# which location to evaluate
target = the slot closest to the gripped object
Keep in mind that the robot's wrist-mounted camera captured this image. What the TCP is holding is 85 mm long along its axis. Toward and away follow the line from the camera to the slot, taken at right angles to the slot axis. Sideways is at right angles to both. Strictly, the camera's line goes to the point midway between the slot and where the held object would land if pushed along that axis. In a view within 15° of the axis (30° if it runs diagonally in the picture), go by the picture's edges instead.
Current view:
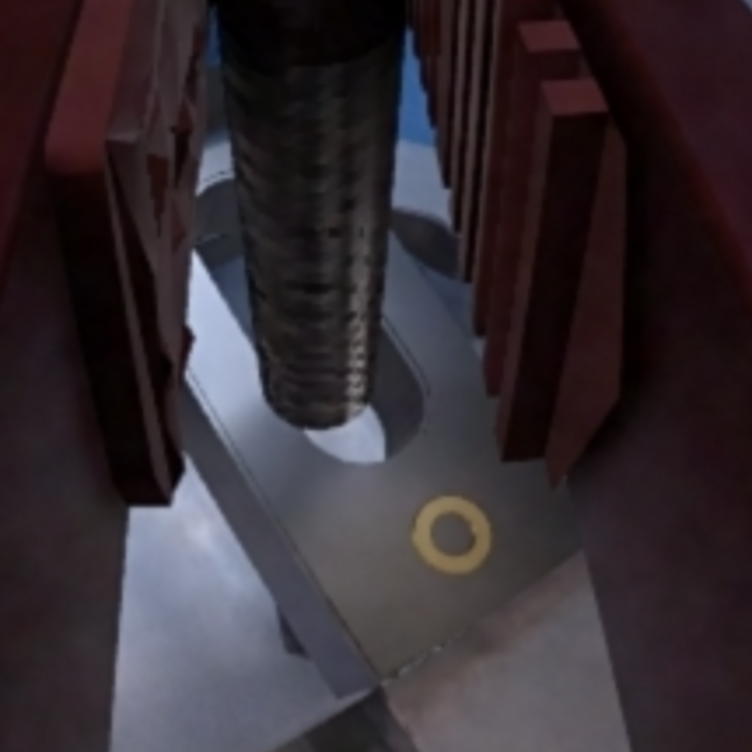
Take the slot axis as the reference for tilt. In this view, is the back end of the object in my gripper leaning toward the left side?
Yes
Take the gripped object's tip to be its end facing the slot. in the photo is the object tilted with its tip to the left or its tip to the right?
right
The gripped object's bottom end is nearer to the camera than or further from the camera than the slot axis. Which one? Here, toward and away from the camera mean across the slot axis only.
nearer
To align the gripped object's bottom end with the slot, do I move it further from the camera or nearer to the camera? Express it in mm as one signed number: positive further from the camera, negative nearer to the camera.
12
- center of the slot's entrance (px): (305, 313)
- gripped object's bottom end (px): (317, 378)
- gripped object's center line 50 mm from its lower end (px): (314, 159)
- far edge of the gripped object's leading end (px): (343, 332)
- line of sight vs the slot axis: 30 deg
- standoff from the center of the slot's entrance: 8 mm
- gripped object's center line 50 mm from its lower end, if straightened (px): (452, 167)
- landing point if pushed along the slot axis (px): (303, 399)
